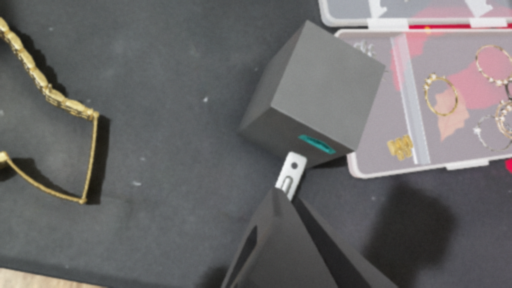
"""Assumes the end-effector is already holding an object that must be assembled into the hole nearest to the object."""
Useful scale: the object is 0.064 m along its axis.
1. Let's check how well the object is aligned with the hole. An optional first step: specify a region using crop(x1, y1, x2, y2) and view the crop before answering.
crop(260, 120, 370, 230)
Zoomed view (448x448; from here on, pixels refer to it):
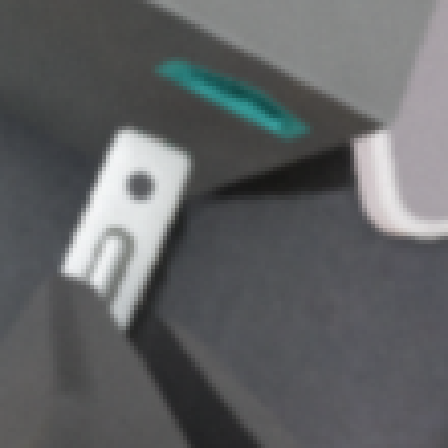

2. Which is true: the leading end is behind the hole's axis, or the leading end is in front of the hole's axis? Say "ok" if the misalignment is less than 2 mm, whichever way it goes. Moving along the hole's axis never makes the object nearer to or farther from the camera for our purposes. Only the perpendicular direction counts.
ok

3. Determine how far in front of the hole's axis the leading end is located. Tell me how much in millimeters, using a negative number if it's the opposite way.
0

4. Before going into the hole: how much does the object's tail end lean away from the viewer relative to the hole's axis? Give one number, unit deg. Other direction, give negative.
8

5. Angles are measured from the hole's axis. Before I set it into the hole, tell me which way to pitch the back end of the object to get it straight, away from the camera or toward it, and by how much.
Toward the camera by 8°
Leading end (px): (158, 139)
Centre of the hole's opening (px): (238, 97)
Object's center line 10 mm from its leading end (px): (112, 253)
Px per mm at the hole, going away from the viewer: 4.4
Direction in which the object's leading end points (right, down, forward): [0.38, -0.91, 0.18]
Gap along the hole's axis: 6 mm
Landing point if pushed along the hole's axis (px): (183, 75)
